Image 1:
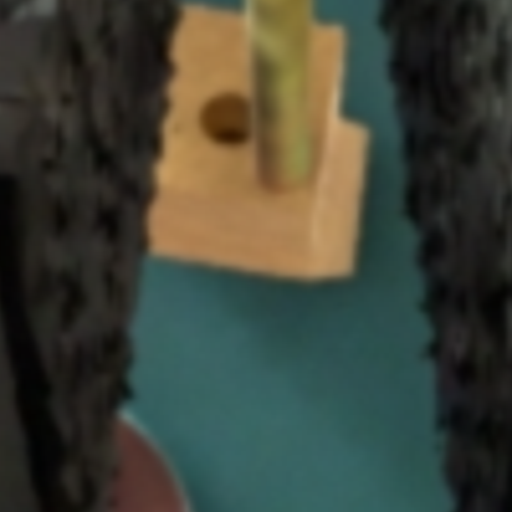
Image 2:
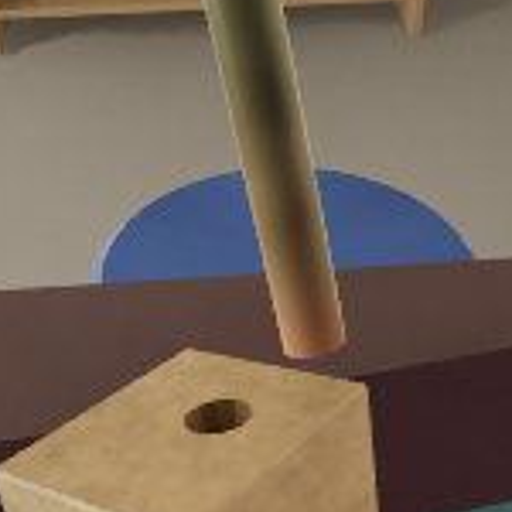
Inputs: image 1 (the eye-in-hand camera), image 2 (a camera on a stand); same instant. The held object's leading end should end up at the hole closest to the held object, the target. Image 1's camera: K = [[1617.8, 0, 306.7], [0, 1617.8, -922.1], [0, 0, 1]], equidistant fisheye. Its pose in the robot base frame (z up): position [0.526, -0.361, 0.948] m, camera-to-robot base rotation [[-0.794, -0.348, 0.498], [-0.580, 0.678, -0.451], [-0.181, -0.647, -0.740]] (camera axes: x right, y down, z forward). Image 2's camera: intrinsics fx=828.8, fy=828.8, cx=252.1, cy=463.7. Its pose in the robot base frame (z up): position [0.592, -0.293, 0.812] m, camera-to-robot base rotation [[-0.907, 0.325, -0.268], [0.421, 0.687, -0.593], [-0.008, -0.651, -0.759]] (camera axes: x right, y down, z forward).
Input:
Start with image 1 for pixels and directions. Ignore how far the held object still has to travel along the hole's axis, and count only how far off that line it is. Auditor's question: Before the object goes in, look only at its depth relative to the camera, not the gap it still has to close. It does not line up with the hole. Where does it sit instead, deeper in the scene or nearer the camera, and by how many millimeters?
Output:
Nearer the camera, 9 mm
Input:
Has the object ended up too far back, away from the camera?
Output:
No
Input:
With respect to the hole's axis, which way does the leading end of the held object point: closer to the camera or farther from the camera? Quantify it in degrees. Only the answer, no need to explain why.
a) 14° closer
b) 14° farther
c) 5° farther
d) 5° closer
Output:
d
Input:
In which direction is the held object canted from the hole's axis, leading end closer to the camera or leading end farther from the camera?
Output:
Closer
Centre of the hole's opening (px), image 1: [229, 119]
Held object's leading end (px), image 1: [280, 171]
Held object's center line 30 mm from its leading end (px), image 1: [281, 56]
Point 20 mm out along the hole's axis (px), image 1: [225, 59]
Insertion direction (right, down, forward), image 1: [-0.02, 0.83, 0.55]
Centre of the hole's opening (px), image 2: [218, 416]
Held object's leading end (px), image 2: [315, 345]
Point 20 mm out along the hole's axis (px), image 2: [179, 214]
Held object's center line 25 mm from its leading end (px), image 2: [256, 62]
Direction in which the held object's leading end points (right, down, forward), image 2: [0.23, 0.85, 0.48]
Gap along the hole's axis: 6 mm
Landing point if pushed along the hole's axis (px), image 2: [321, 397]
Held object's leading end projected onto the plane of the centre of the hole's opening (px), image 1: [280, 185]
